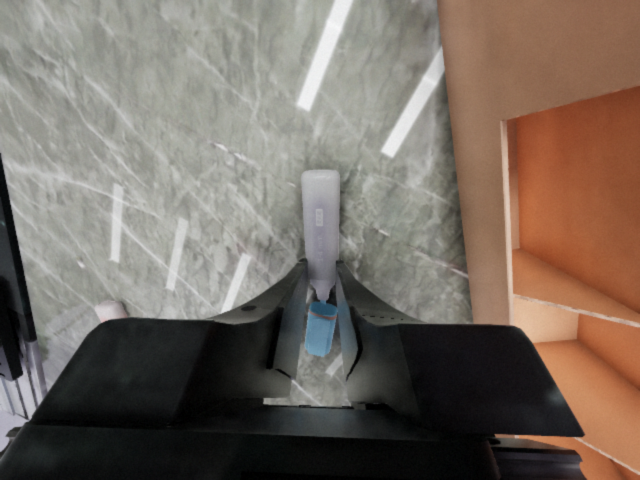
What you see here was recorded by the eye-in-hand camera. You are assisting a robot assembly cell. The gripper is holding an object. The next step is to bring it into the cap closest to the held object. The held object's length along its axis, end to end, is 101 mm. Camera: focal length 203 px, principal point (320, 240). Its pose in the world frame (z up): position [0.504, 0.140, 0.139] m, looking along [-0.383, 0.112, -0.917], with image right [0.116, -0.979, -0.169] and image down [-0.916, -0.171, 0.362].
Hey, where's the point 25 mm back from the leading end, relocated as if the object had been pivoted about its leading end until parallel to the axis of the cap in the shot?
(328, 277)
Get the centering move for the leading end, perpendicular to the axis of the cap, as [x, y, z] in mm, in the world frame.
[0.0, 0.1, -0.2]
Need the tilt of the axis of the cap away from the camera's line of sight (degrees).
49
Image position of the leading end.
(324, 303)
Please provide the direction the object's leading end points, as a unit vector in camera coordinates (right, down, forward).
[0.02, 0.91, 0.41]
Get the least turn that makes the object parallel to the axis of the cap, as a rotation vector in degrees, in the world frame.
[0, 3, -8]
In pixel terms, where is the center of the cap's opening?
(323, 308)
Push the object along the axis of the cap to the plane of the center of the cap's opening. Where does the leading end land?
(323, 308)
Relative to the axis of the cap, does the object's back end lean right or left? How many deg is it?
8° left
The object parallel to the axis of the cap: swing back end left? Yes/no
No
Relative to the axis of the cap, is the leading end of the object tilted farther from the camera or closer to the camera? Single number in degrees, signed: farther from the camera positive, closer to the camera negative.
3
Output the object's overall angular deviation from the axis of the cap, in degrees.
8
